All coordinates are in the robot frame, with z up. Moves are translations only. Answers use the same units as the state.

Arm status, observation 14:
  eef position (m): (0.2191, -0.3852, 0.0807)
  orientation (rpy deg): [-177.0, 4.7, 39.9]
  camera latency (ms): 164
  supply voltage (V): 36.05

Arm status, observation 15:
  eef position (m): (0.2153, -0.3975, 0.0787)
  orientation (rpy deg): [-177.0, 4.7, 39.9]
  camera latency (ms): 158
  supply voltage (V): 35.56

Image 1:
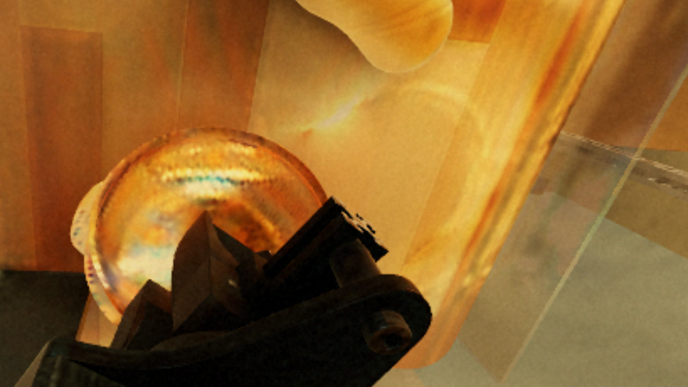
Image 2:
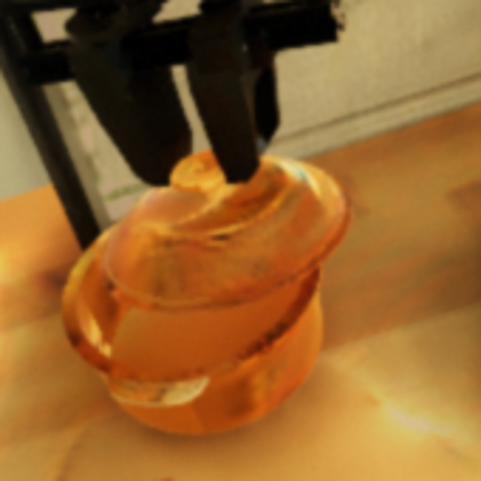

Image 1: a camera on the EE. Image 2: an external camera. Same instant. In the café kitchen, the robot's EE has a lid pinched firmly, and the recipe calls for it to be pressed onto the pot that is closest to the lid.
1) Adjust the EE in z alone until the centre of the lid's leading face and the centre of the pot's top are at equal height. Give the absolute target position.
(0.2153, -0.3975, 0.0653)
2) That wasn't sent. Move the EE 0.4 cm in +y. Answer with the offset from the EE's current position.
(0.0000, 0.0040, 0.0000)
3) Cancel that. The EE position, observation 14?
(0.2191, -0.3852, 0.0807)
